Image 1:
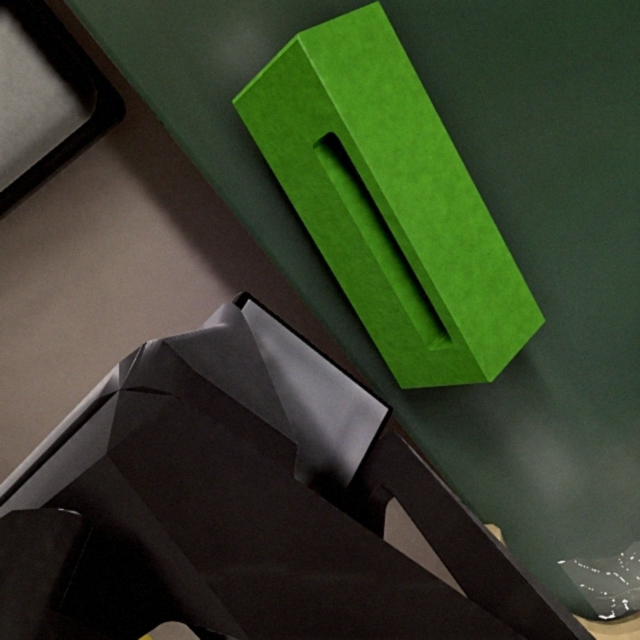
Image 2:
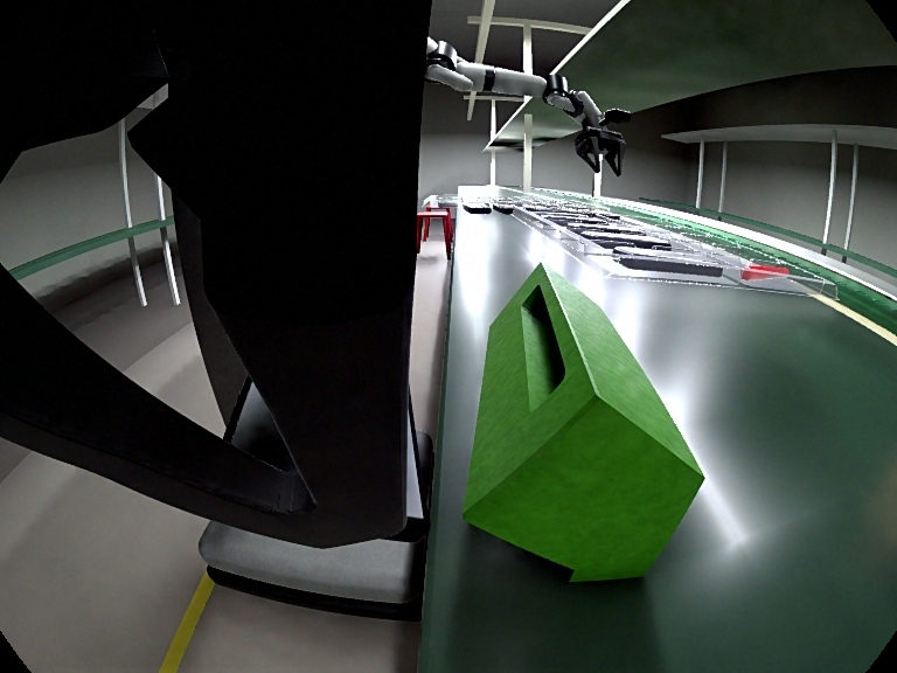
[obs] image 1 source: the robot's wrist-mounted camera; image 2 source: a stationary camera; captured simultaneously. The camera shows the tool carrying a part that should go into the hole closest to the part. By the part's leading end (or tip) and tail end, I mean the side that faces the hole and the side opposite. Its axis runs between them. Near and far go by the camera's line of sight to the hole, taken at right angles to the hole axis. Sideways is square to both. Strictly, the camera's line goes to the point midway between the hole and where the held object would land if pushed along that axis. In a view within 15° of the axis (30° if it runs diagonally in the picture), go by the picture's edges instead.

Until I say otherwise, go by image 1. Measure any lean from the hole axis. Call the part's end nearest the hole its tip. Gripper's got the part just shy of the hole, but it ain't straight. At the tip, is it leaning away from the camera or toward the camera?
Toward

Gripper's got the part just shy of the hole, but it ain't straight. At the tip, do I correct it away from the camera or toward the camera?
Away

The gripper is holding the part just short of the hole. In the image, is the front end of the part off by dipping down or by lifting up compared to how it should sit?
up

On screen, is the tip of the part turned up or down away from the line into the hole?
up

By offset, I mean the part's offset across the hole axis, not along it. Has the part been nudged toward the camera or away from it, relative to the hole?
Away from it

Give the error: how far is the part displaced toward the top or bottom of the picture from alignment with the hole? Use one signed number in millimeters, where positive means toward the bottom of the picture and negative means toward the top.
+9.8 mm

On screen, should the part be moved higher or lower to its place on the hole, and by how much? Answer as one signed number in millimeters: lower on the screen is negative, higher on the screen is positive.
+9.8 mm

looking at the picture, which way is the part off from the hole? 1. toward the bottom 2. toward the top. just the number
1
